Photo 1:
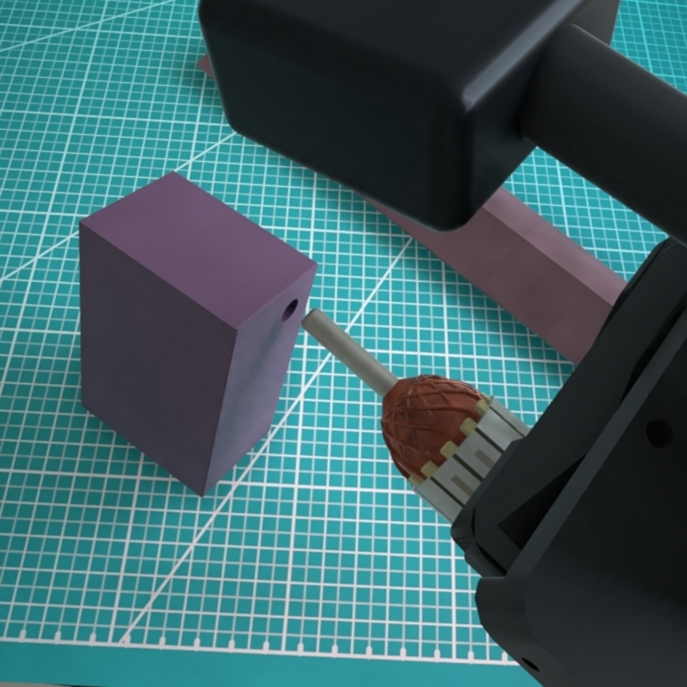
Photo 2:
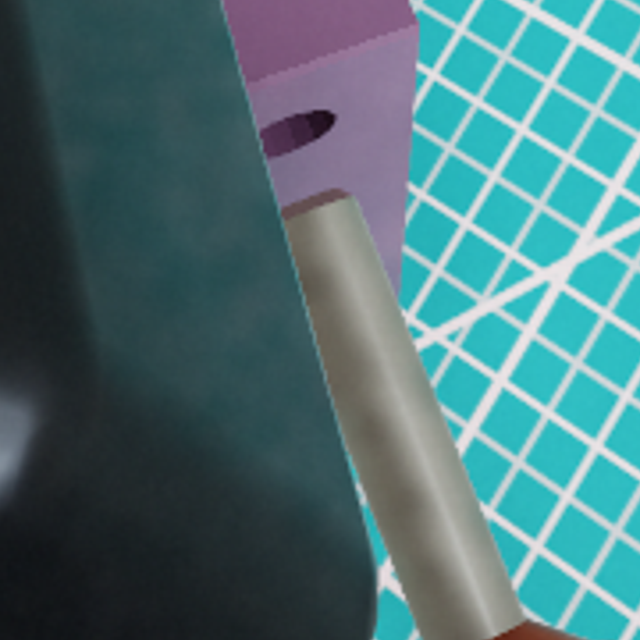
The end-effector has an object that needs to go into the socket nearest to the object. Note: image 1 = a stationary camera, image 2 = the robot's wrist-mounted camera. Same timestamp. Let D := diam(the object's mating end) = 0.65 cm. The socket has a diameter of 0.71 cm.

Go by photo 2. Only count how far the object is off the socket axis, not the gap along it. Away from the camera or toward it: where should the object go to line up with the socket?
Away from it

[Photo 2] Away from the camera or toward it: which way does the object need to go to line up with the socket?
away

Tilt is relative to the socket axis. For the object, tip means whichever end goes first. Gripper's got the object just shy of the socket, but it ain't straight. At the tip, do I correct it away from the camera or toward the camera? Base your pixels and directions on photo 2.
Away

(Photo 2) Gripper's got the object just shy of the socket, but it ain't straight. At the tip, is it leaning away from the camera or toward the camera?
Toward

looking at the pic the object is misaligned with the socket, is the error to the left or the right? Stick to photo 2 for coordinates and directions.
to the left

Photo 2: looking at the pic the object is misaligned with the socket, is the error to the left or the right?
to the left
